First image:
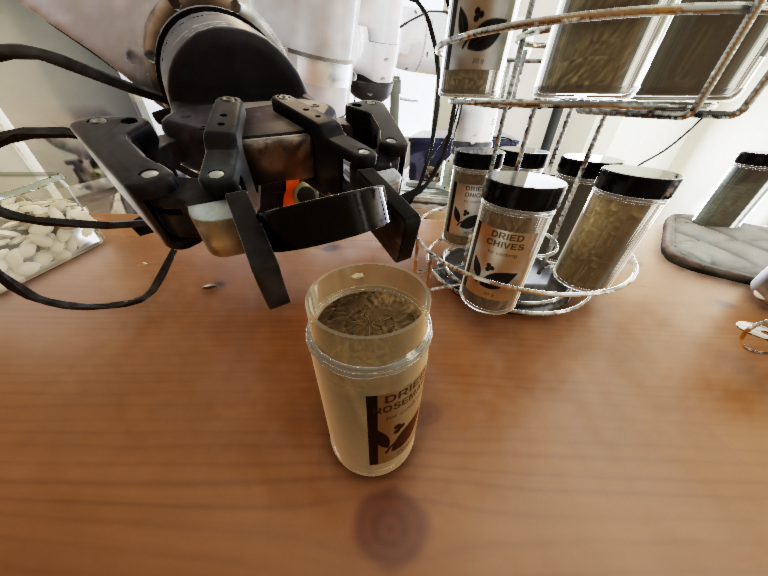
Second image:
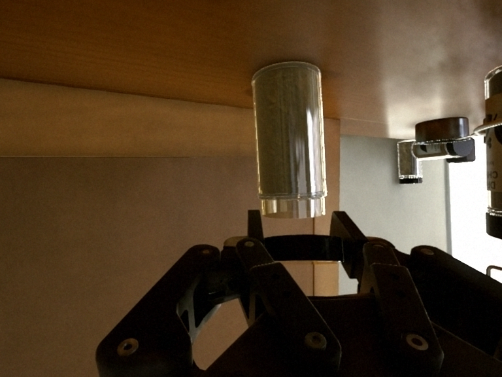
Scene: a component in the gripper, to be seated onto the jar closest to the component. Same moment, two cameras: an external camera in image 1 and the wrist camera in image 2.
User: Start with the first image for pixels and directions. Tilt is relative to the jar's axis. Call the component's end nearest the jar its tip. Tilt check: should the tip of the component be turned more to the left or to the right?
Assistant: left

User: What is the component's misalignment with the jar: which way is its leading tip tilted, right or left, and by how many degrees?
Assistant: Right, 11 degrees

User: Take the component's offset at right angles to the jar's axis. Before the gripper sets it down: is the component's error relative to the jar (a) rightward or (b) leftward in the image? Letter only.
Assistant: b

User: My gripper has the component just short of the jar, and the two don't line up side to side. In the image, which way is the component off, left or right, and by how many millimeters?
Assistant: Left, 11.0 mm

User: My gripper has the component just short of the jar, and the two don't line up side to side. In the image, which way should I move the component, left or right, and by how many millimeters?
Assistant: Right, 11.0 mm

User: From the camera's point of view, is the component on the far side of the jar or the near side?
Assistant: The far side

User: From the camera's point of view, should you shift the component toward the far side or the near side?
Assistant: The near side

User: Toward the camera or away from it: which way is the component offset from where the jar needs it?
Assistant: Away

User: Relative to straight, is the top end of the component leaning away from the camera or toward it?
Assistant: It leans 16 degrees away from the camera.
